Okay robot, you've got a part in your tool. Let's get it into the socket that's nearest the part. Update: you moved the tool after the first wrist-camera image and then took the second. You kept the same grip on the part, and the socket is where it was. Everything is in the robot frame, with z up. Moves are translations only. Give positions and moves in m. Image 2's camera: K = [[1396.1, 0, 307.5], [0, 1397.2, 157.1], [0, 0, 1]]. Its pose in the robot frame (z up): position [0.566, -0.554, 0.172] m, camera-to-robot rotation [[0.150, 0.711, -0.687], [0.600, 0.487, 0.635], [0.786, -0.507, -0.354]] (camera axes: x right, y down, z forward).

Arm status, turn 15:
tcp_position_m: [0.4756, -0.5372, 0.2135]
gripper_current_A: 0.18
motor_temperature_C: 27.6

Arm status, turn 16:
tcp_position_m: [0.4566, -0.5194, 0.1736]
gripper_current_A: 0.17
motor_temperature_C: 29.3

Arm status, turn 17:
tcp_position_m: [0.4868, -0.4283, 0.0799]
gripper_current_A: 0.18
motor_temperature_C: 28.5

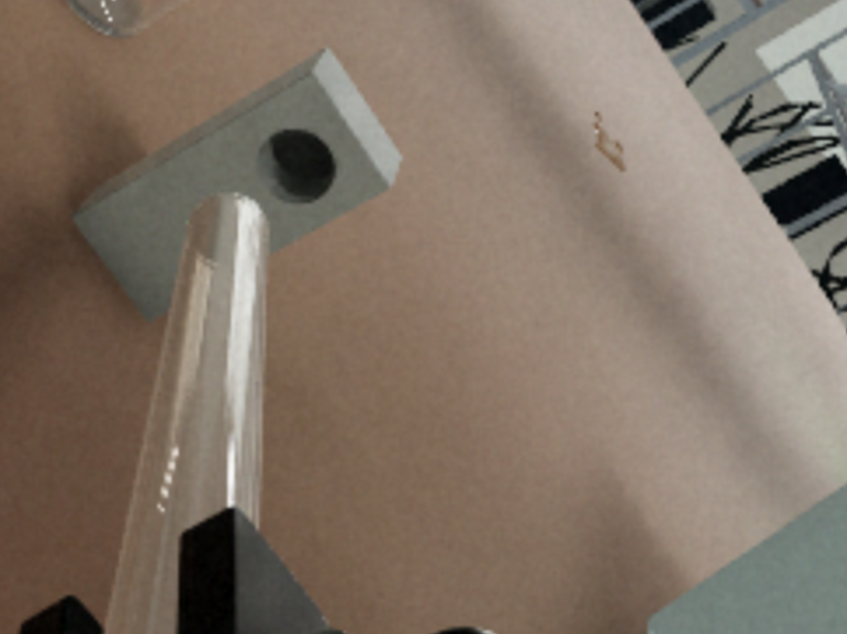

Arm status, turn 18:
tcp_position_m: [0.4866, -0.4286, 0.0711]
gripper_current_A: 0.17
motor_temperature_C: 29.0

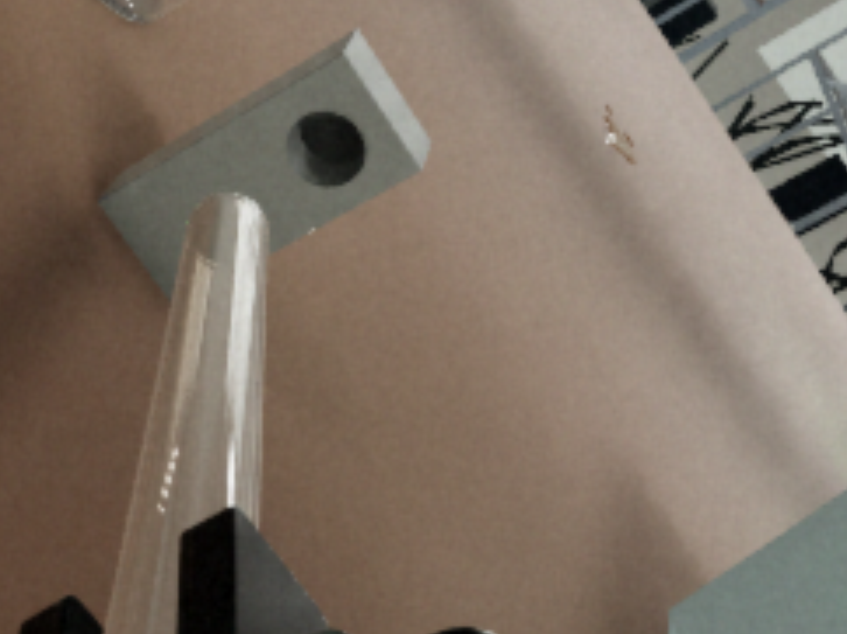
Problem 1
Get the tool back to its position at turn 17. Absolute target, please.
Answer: [0.4868, -0.4283, 0.0799]
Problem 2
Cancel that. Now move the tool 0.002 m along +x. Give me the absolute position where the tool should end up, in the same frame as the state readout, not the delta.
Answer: [0.4886, -0.4286, 0.0711]
